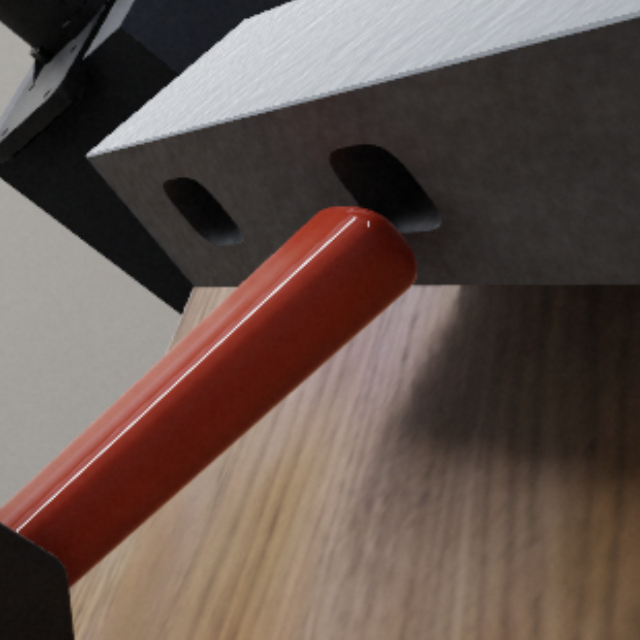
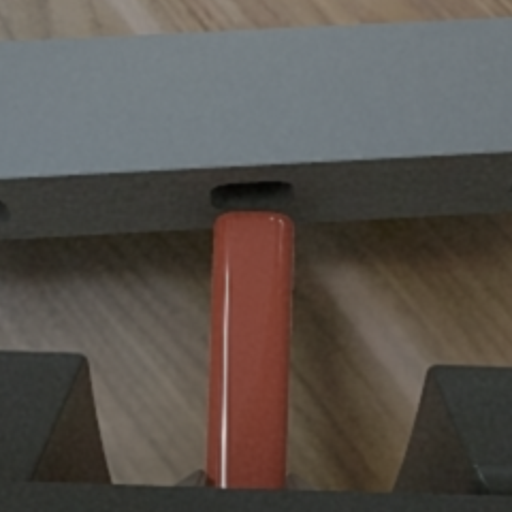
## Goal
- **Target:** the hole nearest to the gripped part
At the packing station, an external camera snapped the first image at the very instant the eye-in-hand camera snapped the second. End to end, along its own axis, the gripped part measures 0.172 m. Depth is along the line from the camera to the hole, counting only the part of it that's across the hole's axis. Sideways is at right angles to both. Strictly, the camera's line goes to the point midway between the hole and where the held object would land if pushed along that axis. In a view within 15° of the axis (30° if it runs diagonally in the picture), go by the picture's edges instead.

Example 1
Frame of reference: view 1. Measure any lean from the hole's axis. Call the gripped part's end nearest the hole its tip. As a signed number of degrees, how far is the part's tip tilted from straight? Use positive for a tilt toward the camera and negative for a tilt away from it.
+5°
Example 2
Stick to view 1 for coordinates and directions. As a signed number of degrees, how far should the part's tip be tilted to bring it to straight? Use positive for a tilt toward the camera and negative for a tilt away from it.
-5°
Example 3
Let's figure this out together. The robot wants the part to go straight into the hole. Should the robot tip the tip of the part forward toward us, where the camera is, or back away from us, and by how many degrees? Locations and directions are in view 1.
Back away from us, 5 degrees.
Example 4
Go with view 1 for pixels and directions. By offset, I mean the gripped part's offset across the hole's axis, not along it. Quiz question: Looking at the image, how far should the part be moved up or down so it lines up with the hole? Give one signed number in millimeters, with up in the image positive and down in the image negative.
+4 mm
